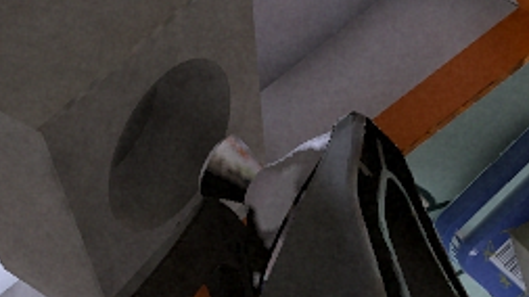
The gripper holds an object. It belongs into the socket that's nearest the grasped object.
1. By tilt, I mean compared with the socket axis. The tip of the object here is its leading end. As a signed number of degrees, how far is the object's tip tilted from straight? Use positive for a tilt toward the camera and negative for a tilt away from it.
+7°
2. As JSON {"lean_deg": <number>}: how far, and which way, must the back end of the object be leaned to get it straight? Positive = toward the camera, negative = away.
{"lean_deg": 7}
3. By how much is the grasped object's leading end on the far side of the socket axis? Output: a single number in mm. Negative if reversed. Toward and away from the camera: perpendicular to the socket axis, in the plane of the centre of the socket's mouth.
0.5
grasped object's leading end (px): [216, 163]
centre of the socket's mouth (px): [174, 146]
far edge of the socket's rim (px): [213, 165]
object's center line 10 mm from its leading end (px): [260, 188]
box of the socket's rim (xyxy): [108, 57, 230, 232]
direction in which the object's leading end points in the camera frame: [-0.85, -0.44, 0.30]
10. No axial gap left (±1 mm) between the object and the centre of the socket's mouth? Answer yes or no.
no
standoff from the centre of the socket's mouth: 9.3 mm
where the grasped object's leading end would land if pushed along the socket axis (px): [177, 143]
